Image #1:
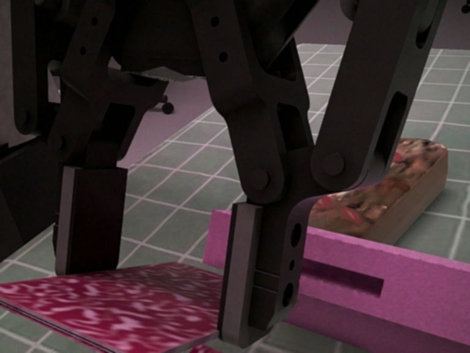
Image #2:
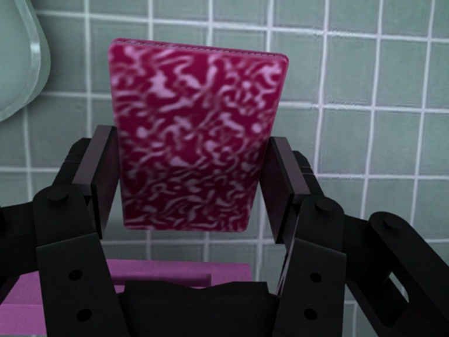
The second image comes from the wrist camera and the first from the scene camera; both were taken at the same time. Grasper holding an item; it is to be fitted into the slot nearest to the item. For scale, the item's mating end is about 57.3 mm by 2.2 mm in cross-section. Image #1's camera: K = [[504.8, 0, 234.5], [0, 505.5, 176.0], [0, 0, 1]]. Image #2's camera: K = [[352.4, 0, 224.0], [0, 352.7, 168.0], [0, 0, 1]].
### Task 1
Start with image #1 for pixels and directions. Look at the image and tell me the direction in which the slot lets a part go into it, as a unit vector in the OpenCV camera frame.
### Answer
[0.51, 0.09, 0.86]
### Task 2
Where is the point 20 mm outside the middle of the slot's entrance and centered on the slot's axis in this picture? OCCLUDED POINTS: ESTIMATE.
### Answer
[288, 272]
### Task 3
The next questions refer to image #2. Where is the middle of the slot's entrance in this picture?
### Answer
[150, 279]
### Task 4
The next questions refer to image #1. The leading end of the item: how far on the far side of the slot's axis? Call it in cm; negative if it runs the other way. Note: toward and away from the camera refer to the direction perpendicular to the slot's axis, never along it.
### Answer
1.7
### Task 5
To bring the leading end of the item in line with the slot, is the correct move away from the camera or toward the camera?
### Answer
Toward
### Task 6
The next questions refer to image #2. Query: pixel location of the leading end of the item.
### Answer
[186, 229]
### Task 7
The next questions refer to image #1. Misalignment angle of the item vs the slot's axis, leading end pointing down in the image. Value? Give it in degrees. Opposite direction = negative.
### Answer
-1.1
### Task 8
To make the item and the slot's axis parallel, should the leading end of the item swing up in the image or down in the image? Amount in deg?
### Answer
1.1° down
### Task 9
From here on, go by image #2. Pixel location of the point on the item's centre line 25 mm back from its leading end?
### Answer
[189, 192]
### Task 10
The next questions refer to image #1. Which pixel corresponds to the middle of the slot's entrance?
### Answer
[308, 268]
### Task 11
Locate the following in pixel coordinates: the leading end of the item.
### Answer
[234, 281]
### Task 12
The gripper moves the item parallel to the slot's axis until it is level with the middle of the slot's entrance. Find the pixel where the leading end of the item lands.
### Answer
[272, 274]
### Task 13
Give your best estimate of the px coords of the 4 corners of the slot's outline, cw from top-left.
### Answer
[246, 242], [384, 279], [380, 298], [243, 259]
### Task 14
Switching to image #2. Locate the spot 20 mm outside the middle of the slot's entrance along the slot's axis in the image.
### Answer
[150, 256]
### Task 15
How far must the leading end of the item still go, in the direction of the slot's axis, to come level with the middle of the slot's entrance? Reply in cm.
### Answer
3.2 cm
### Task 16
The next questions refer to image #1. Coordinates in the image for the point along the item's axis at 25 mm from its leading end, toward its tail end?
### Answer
[198, 289]
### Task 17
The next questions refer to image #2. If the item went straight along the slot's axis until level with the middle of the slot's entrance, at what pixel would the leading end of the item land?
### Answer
[182, 268]
